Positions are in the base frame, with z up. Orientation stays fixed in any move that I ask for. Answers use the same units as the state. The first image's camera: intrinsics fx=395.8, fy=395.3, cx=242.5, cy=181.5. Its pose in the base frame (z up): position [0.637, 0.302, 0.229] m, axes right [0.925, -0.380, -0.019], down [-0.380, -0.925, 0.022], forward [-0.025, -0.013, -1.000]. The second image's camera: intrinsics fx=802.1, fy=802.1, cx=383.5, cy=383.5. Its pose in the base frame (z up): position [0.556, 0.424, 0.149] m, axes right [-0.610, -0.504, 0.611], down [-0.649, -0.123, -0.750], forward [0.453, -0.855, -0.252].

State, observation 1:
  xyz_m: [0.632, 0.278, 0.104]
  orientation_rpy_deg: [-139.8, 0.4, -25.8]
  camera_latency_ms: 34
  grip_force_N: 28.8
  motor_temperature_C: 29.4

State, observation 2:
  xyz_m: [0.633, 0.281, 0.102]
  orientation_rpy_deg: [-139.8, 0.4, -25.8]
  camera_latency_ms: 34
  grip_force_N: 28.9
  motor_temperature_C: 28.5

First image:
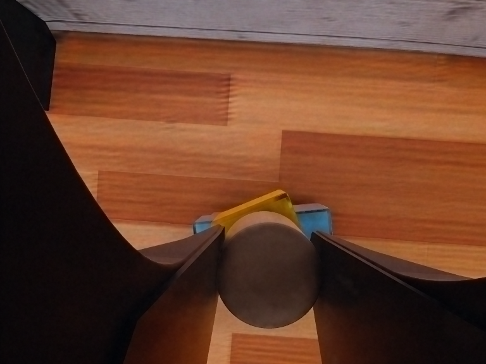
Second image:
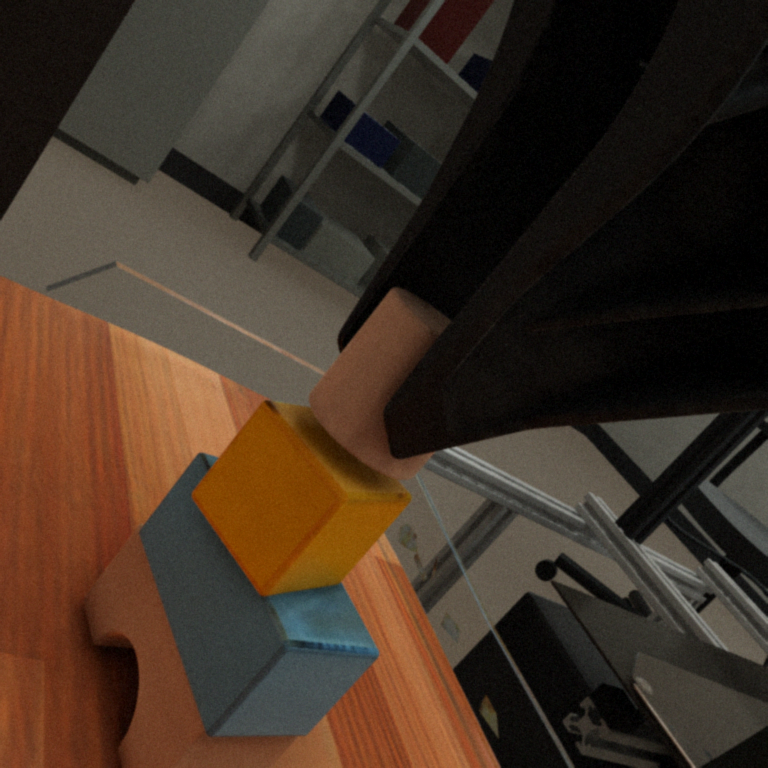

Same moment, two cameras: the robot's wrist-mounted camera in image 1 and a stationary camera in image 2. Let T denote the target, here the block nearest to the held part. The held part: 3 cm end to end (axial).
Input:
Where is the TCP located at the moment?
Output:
[0.633, 0.281, 0.102]
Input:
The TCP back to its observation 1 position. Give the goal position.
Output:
[0.632, 0.278, 0.104]
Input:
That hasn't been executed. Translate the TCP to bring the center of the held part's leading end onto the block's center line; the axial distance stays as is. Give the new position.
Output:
[0.634, 0.283, 0.102]
